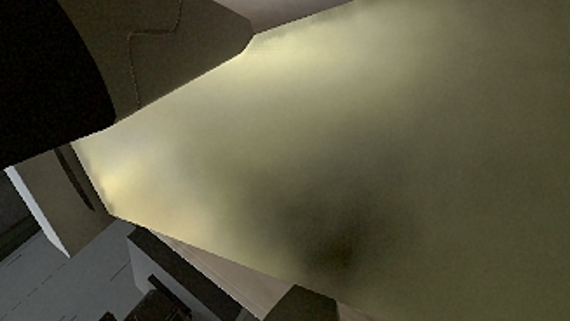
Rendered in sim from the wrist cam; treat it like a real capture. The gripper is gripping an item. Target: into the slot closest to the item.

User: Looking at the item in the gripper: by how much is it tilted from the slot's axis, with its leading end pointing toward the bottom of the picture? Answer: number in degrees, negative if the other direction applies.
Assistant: 0

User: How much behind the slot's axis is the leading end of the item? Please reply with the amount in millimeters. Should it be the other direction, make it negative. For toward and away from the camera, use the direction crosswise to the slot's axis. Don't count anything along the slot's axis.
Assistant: 10.7

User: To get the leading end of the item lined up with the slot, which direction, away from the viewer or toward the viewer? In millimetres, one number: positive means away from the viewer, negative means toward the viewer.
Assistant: -10.7

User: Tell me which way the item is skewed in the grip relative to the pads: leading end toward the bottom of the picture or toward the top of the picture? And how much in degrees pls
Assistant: 0°
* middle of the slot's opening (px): [62, 161]
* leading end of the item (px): [82, 163]
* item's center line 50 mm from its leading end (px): [127, 169]
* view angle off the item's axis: 26°
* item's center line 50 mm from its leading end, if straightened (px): [126, 169]
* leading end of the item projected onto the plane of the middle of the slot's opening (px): [77, 163]
